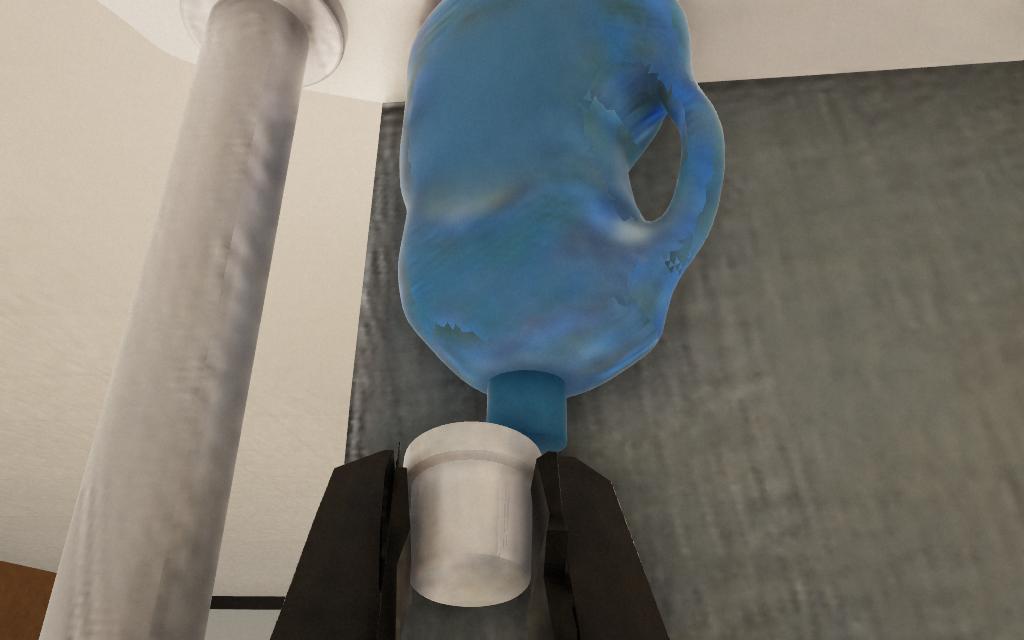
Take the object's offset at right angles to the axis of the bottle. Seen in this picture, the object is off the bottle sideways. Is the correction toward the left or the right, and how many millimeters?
Toward the right, 9.8 mm

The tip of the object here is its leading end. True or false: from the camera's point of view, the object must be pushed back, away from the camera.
True

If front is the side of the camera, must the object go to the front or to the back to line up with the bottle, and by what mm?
To the back, 2.0 mm.

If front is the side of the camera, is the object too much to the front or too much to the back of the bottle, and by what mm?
Too much to the front, 2.0 mm.

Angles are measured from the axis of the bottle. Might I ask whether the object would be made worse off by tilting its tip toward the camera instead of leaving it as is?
No

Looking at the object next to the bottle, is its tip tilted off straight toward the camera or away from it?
Its tip is tilted off away from the camera.
